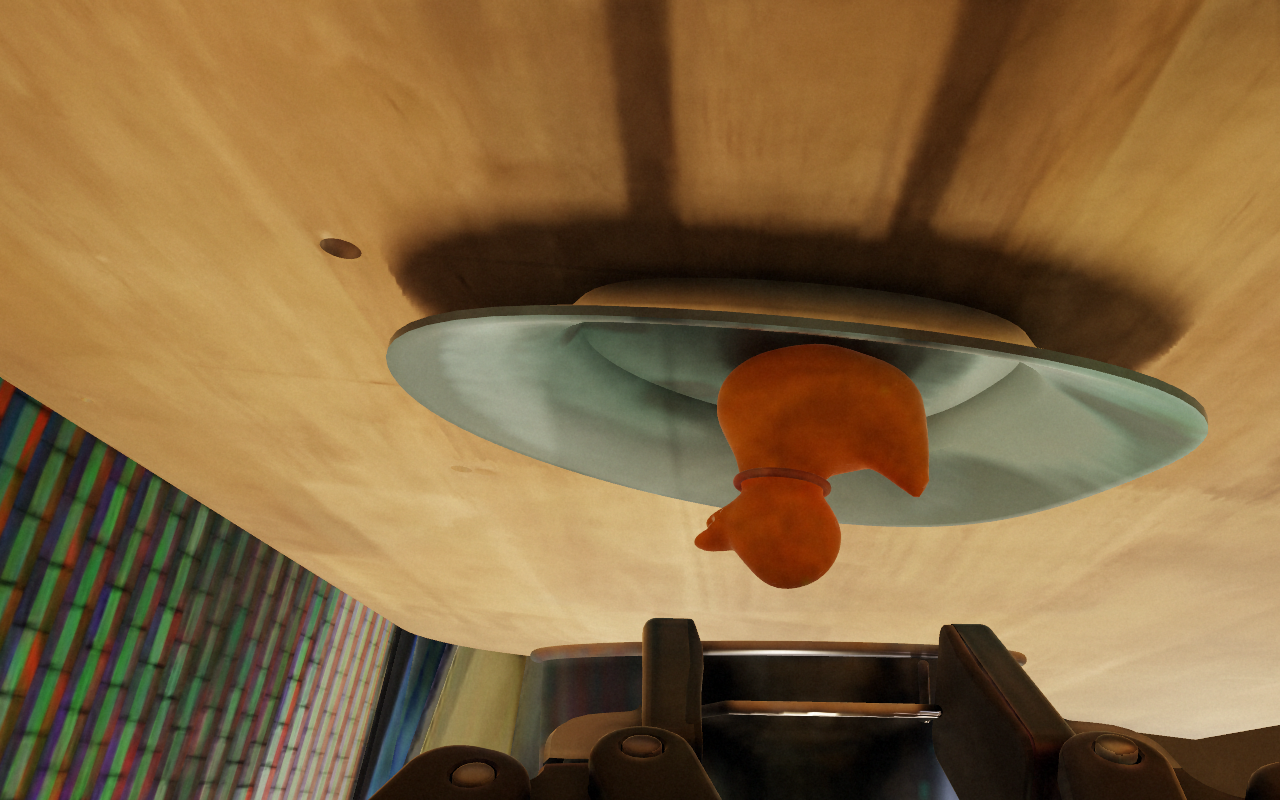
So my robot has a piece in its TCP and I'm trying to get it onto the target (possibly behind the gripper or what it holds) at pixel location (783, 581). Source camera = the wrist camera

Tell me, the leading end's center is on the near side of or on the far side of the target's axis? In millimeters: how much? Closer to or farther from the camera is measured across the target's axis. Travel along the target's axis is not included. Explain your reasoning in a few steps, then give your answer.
Leading end at (771, 653), target at (783, 581)
Gap along the axis ≈ 18.0 mm
Pushed straight on, it lands at (779, 565)
Its miss has a component of 16.2 px to the near side
Scale that way ≈ 1.04 px/mm
Offset = 16.2 / 1.04 = 15.6 mm
Answer: 15.6 mm to the near side

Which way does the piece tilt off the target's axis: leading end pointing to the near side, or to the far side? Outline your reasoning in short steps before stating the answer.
If it were straight, the piece would be seen about 81° from end-on
It's seen about 87° from end-on
Its back end leans 87 - 81 = 6° to the far side, so its leading end points to the near side
Answer: Near side

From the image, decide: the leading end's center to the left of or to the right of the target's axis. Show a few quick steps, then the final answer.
Leading end at (771, 653), target at (783, 581)
Gap along the axis ≈ 18.0 mm
Pushed straight on, it lands at (779, 565)
Its miss has a component of 5.7 px left
Scale that way ≈ 4.77 px/mm
Offset = 5.7 / 4.77 = 1.2 mm
Answer: Left

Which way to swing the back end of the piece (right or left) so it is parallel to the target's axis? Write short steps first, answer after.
Leading end at (771, 653)
20 mm back along its center line: (774, 759)
If it were straight, that would be at (762, 758)
The difference has a component of 11.4 px right
At about 5.23 px/mm, that's 11.4 / 5.23 = 2.2 mm
Its back end leans asin(2.2 / 20) = 6° that way, so its leading end points left
Answer: Left
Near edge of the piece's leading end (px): (775, 637)
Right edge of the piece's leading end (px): (1022, 654)
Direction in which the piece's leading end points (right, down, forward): [0.01, -0.96, 0.28]
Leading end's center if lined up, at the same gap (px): (776, 665)
